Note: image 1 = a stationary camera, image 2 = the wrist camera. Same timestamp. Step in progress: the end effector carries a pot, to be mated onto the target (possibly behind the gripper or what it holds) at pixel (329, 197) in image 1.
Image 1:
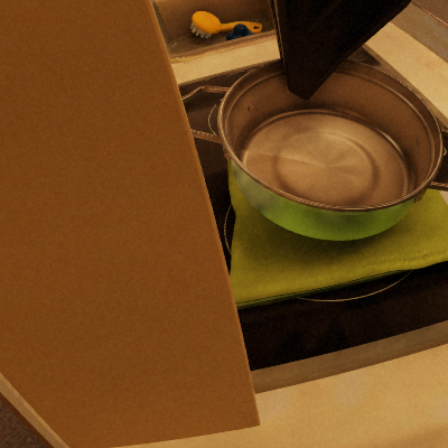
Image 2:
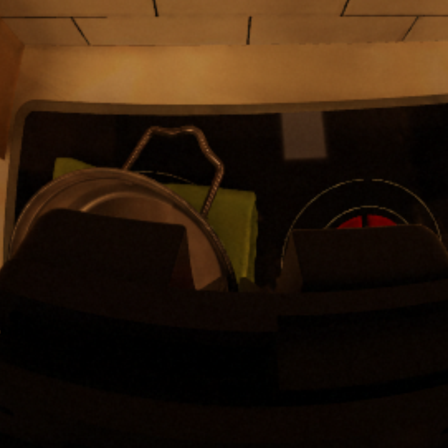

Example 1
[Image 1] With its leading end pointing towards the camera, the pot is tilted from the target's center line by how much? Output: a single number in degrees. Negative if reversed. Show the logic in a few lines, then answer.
Leading end at [325, 168]
20 mm back along its center line: [330, 136]
If it were straight, that would be at [322, 131]
The difference has a component of 3.7 px nearer to the camera
At about 1.25 px/mm, that's 3.7 / 1.25 = 3.0 mm
Its back end leans asin(3.0 / 20) = 9° that way, so its leading end points further from the camera
So: -9

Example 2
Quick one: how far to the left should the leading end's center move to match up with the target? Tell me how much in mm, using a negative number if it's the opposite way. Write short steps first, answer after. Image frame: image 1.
Leading end at [325, 168], target at [329, 197]
Gap along the axis ≈ 15.9 mm
Pushed straight on, it lands at [327, 195]
Its miss has a component of 1.5 px to the left
Scale that way ≈ 2.03 px/mm
Offset = 1.5 / 2.03 = 0.7 mm
So: -0.7

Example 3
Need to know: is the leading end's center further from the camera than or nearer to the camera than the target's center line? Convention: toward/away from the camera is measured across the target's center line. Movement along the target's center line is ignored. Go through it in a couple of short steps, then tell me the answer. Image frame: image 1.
Image 1: leading end at [325, 168], target at [329, 197]
Image 2: leading end at [137, 278], target at [141, 275]
Let g be the gap along the axis, d the offset away from image 1's camera, and s the offset to the right in image 1
s ≈ -0.7 mm
In image 1 it looks 13.1 mm out along the axis: 0.77 g + 0.64 d = 13.1
In image 2 it looks 2.1 mm out along the axis: 0.22 g - 0.69 d + 0.68 s = 2.1
Solving: g = 15.9 mm, d = 1.3 mm
So: further

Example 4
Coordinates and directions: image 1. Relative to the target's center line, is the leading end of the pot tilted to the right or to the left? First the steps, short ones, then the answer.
Leading end at [325, 168]
20 mm back along its center line: [330, 136]
If it were straight, that would be at [322, 131]
The difference has a component of 7.6 px to the right
At about 2.23 px/mm, that's 7.6 / 2.23 = 3.4 mm
Its back end leans asin(3.4 / 20) = 10° that way, so its leading end points to the left
So: left
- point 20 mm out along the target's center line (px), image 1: [326, 163]
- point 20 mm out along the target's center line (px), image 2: [132, 279]
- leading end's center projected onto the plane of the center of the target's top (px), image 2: [144, 274]

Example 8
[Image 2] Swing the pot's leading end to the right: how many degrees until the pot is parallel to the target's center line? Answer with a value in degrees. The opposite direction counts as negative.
-11

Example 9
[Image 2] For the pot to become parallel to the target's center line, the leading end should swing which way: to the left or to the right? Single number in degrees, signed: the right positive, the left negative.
-11
